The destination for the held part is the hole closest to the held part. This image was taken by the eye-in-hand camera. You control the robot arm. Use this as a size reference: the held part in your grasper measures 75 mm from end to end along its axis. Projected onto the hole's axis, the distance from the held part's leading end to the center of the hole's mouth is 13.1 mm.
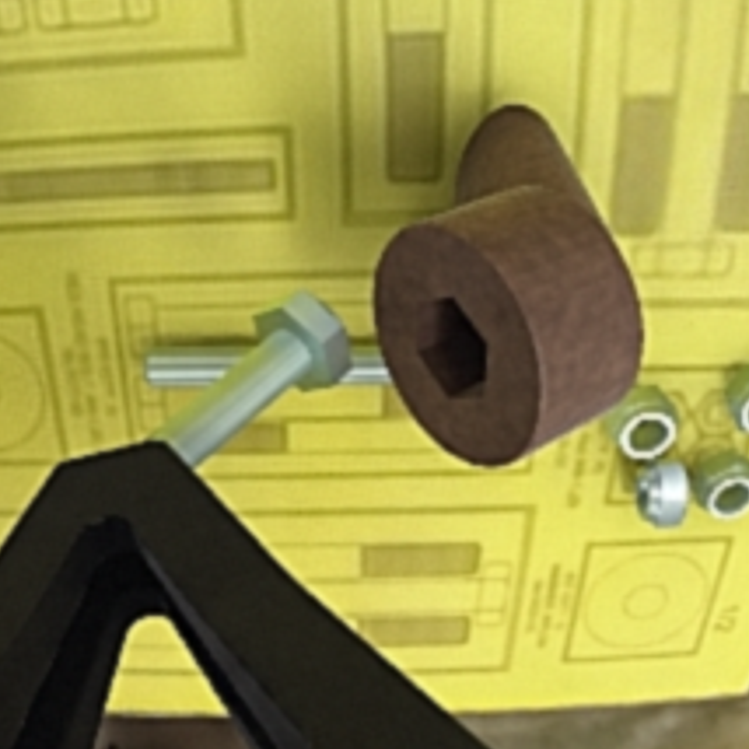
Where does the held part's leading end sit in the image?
(317, 329)
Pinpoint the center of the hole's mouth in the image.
(450, 348)
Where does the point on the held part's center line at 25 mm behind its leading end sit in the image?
(190, 437)
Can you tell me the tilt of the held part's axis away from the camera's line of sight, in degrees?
58°
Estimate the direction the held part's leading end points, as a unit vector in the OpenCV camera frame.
[0.71, -0.57, 0.40]
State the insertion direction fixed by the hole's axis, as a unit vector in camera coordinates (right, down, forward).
[0.87, -0.34, 0.35]
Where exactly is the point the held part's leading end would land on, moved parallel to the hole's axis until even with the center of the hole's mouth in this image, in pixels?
(390, 300)
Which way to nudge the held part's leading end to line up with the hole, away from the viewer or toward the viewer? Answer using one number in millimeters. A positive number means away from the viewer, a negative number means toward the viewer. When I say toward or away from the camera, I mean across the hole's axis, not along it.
-9.2
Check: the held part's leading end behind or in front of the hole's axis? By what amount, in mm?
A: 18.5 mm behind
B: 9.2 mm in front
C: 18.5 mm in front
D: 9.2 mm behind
D
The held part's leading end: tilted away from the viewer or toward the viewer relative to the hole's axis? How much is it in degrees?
away, 4°
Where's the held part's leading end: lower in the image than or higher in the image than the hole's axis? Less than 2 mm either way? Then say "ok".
higher
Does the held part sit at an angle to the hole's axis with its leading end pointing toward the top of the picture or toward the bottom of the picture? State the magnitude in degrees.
up, 16°
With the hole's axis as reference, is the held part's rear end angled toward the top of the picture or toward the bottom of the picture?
down
